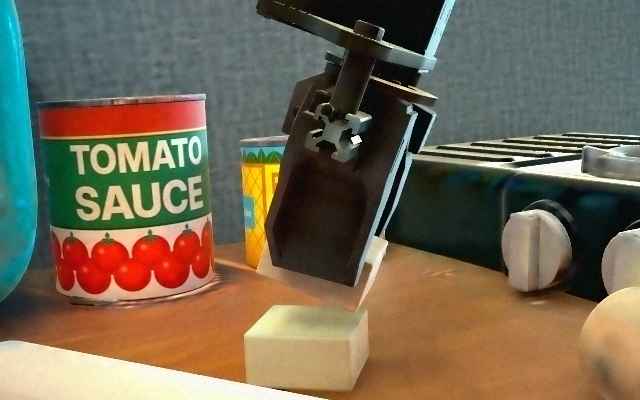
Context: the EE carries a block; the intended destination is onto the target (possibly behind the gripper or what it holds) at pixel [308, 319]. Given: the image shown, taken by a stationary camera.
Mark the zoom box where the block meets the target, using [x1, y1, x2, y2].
[140, 110, 430, 400]
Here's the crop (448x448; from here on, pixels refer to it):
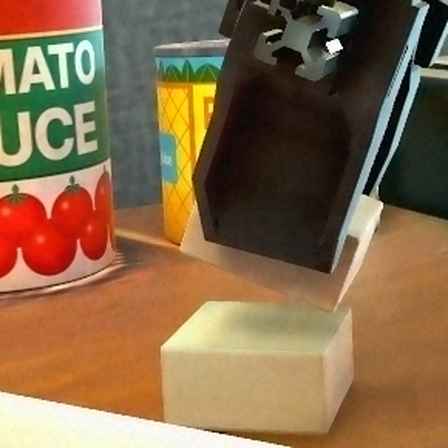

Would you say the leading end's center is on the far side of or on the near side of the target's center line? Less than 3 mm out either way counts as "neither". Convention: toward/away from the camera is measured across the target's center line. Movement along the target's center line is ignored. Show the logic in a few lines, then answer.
Leading end at (273, 261), target at (259, 324)
Gap along the axis ≈ 11.4 mm
Pushed straight on, it lands at (275, 320)
Its miss has a component of 2.6 px to the far side
Scale that way ≈ 1.59 px/mm
Offset = 2.6 / 1.59 = 1.6 mm
Final answer: neither

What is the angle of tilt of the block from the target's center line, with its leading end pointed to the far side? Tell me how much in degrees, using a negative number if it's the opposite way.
+5

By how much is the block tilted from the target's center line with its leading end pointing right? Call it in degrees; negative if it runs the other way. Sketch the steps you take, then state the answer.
Leading end at (273, 261)
10 mm back along its center line: (290, 212)
If it were straight, that would be at (271, 208)
The difference has a component of 19.4 px right
At about 5.41 px/mm, that's 19.4 / 5.41 = 3.6 mm
Its top leans asin(3.6 / 10) = 21° that way, so its leading end points left
Final answer: -21
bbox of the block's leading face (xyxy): [176, 214, 359, 316]
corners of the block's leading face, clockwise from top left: (176, 252), (222, 214), (359, 269), (332, 316)
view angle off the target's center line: 73 degrees
